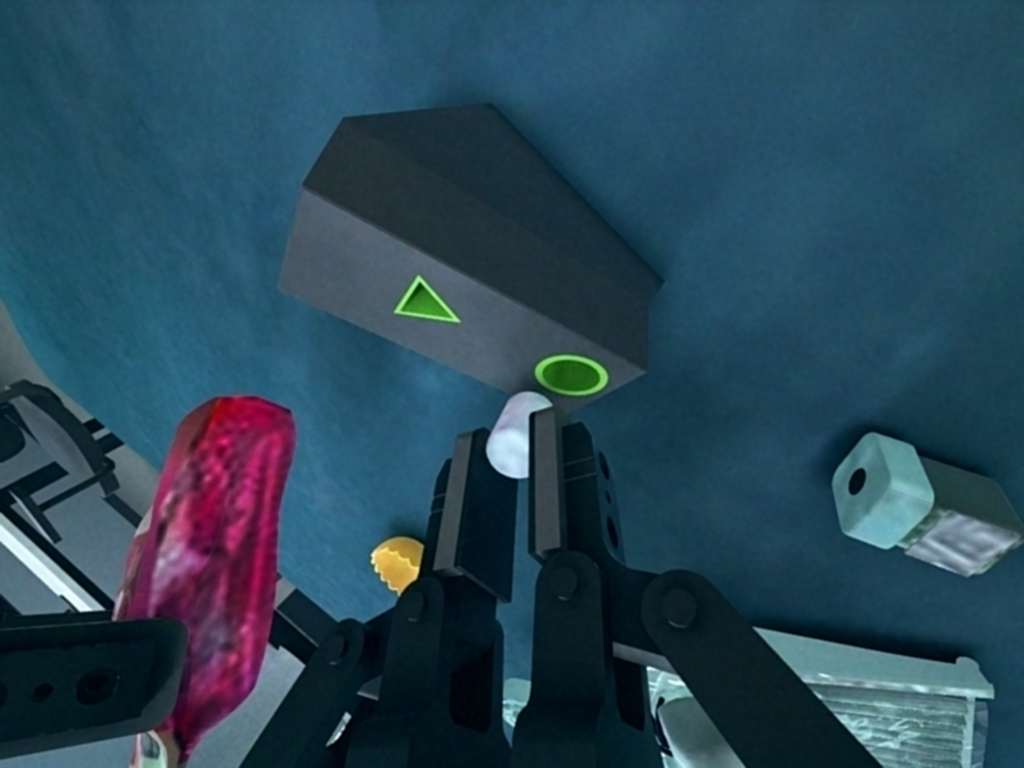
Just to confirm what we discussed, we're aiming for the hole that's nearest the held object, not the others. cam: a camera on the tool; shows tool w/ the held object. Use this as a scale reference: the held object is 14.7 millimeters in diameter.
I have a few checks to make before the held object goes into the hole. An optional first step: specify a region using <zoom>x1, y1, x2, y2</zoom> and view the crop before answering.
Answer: <zoom>420, 330, 650, 560</zoom>
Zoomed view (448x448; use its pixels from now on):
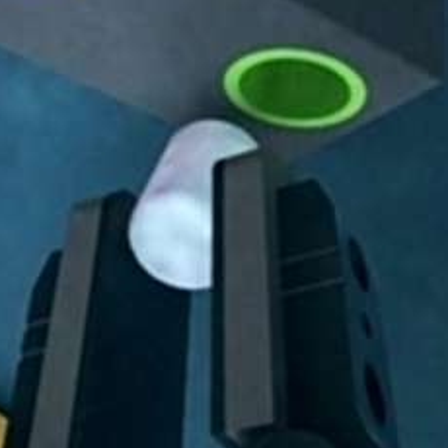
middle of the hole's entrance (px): (293, 90)
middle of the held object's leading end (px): (216, 162)
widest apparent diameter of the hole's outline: 114 px
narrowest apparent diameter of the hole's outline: 61 px
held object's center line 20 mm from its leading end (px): (185, 239)
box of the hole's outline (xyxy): [237, 58, 351, 119]
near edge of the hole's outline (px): (300, 58)
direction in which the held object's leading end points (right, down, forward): [0.23, -0.44, 0.87]
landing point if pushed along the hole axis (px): (223, 118)
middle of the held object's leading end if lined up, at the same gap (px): (288, 136)
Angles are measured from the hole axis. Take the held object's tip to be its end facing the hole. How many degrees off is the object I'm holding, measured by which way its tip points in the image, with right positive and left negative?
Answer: 5°
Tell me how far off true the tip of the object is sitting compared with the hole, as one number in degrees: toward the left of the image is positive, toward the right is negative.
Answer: -5°
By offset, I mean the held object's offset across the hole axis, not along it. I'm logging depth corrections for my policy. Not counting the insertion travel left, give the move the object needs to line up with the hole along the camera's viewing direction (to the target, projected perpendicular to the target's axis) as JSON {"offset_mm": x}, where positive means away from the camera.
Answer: {"offset_mm": -10}
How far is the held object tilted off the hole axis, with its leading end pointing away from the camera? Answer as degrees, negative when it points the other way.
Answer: 31
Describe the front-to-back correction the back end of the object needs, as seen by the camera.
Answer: Leaning away from the camera
